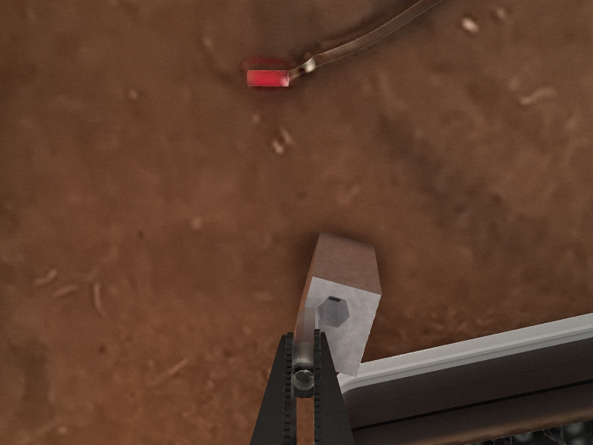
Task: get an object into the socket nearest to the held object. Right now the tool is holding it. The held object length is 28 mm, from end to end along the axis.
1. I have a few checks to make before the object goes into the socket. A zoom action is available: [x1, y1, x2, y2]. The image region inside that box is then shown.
[230, 230, 380, 380]
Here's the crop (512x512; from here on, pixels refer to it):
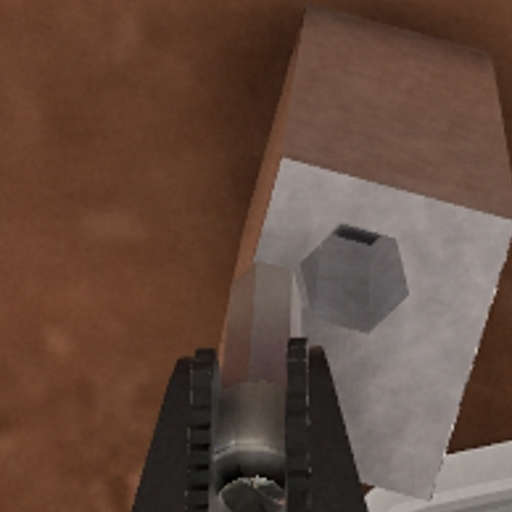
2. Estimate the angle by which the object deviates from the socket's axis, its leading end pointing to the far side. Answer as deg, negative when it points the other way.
-1
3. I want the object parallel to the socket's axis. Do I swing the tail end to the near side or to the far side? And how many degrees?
1° to the near side
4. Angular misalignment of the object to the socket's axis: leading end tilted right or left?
Left
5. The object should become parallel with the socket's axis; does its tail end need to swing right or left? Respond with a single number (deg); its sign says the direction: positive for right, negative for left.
-2
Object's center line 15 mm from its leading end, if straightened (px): (250, 392)
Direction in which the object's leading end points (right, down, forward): [0.04, -0.24, 0.97]
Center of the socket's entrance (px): (354, 279)
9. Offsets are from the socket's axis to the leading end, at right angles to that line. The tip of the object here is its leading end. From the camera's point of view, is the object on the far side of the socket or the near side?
The near side
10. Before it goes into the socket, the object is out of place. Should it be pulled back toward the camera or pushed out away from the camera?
Pushed out
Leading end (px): (266, 293)
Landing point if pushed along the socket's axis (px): (272, 255)
